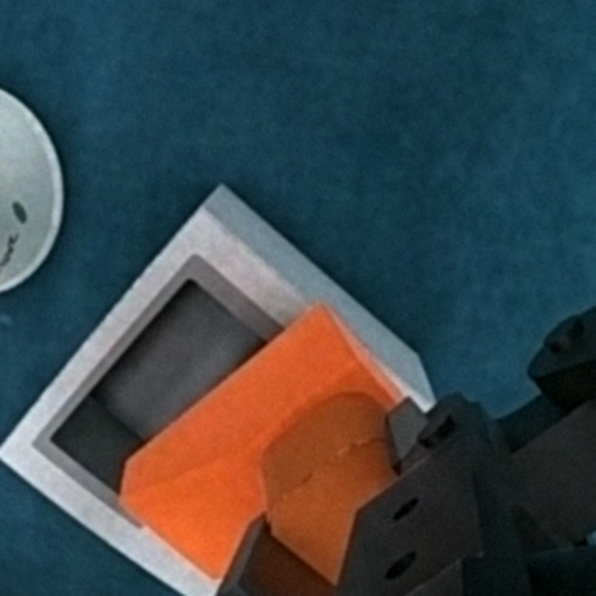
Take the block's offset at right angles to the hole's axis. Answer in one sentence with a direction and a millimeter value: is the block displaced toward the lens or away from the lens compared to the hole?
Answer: It is displaced 10 mm toward the lens.

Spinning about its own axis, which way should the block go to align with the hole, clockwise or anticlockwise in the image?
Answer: It should go anticlockwise.

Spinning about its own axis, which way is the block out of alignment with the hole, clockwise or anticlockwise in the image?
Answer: It's out clockwise.

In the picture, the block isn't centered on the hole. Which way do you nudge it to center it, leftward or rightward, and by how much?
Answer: Leftward, 26 mm

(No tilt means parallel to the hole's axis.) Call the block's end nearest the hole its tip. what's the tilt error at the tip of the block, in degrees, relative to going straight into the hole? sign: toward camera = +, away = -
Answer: -4°

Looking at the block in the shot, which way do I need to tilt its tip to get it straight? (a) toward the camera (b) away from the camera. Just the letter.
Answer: a

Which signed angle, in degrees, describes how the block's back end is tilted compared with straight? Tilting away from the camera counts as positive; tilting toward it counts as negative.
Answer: -4°

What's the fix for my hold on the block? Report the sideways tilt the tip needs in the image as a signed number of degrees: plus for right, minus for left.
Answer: 8°

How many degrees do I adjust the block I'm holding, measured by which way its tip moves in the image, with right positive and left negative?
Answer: 8°
